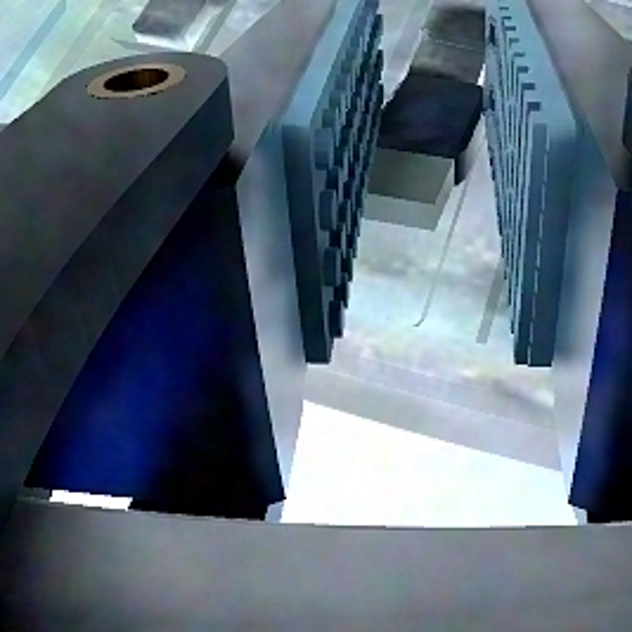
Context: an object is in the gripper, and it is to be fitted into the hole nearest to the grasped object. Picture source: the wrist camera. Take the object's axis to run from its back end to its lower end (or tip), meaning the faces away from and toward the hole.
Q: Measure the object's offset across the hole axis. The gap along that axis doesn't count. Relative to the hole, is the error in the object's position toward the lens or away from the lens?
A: Away from the lens

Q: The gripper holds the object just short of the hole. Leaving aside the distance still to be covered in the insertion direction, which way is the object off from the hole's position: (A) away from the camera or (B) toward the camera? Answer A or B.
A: A

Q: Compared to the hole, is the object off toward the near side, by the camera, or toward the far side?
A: Toward the far side, 2 mm.

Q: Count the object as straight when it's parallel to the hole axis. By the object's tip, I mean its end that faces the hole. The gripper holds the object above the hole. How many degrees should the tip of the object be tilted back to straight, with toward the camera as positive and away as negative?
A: -20°

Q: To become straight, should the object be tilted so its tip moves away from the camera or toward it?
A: It should be tilted so its tip moves away from the camera.

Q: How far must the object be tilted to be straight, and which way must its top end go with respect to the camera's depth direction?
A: 20 degrees, top end toward the camera

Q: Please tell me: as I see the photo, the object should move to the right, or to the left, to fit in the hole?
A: To the left

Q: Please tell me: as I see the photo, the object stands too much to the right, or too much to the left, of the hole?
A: Too much to the right

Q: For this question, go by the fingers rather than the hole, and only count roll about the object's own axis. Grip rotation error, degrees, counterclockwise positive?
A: -15°
